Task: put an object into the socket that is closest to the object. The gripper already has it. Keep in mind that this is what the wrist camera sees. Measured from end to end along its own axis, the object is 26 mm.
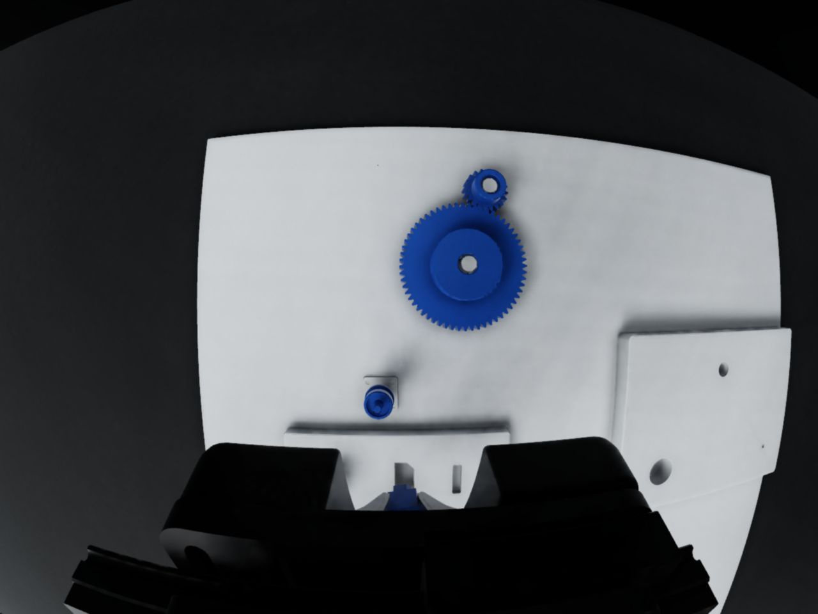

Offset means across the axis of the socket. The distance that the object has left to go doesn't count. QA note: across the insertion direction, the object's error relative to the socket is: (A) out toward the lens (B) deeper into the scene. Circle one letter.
A
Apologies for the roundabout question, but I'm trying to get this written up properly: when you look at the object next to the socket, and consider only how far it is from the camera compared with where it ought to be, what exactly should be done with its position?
Move it farther from the camera
